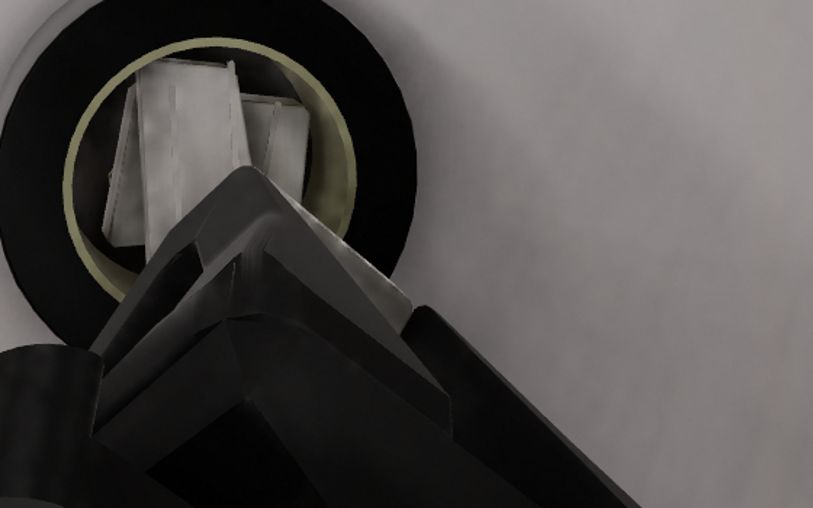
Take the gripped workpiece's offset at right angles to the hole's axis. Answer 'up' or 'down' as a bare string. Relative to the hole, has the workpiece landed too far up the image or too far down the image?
down

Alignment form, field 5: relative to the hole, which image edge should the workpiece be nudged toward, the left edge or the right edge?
Left edge

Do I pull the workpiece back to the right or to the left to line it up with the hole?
left

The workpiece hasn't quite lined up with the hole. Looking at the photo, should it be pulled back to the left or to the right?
It should be pulled back to the left.

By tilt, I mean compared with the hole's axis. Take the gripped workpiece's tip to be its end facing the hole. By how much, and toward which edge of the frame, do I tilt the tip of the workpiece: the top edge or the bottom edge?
3° toward the bottom edge

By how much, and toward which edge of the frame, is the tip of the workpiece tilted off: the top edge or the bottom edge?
3° toward the top edge

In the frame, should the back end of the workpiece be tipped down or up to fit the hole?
up
